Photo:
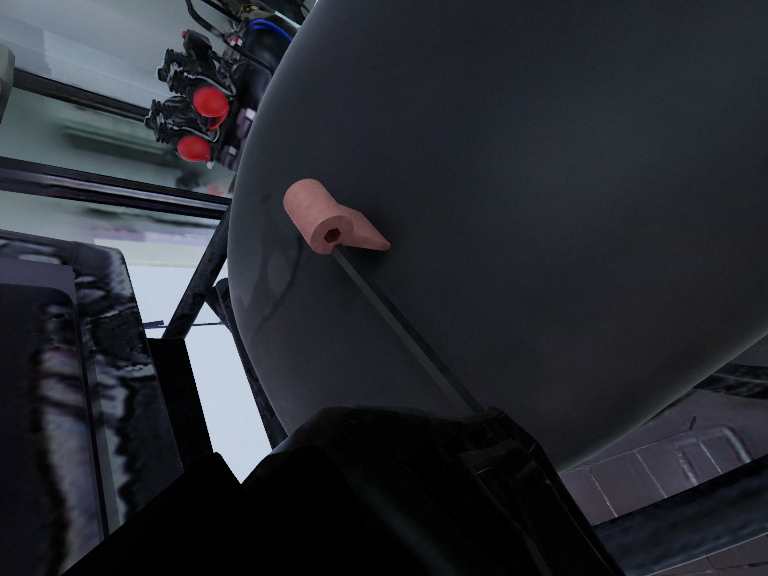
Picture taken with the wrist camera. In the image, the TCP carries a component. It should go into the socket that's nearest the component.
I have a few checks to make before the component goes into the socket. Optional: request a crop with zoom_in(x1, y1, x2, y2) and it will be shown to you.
zoom_in(300, 190, 410, 300)
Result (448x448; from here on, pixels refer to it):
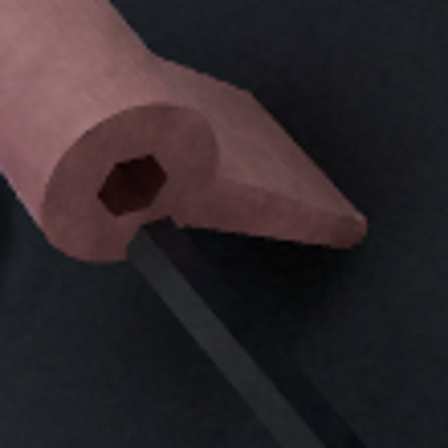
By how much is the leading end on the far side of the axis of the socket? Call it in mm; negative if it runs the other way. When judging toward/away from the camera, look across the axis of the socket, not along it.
2.4
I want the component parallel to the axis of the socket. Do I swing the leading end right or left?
Right
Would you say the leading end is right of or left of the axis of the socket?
Left
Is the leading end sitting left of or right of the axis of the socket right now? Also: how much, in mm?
Left, 1.5 mm
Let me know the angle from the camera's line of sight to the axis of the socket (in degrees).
47°
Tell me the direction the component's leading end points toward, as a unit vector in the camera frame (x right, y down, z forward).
[-0.56, -0.65, 0.51]
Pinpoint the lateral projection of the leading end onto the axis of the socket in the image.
(156, 216)
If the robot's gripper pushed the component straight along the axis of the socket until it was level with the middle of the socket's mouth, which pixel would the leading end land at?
(130, 211)
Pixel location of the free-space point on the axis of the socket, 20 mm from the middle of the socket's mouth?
(250, 340)
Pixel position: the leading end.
(153, 242)
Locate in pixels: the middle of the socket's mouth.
(132, 185)
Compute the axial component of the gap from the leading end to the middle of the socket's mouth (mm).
4.2 mm
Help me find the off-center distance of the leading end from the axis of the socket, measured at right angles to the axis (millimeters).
2.8 mm
